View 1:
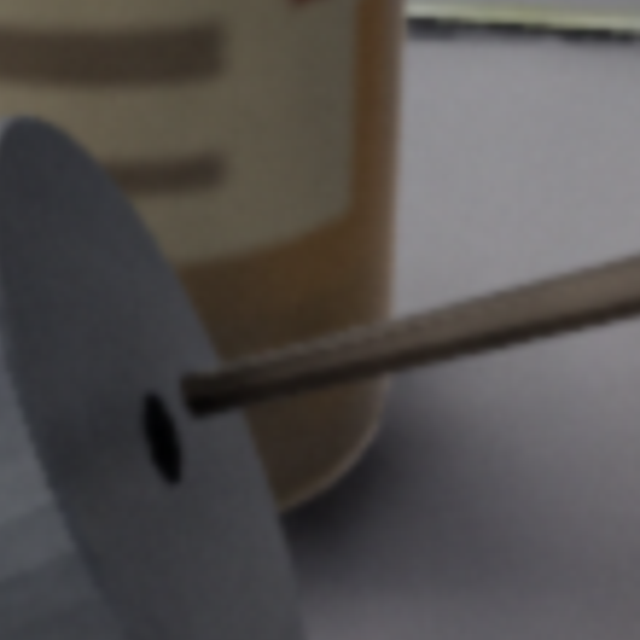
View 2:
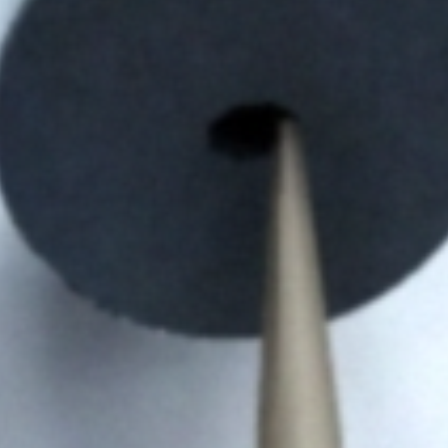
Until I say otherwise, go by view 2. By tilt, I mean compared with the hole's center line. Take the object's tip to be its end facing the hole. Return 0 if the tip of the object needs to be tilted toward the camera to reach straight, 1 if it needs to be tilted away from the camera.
1
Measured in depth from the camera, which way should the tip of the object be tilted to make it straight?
Away from the camera
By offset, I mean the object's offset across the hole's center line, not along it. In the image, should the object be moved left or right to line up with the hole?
Left
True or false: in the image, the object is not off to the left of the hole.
True
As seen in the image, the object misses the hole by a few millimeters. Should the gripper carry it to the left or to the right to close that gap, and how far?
To the left, 3 mm
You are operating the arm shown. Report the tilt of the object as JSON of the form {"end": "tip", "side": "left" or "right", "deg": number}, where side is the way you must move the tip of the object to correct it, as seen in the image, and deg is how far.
{"end": "tip", "side": "left", "deg": 9.1}
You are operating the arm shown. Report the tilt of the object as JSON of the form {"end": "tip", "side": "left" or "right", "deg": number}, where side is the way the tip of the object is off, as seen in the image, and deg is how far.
{"end": "tip", "side": "right", "deg": 9.1}
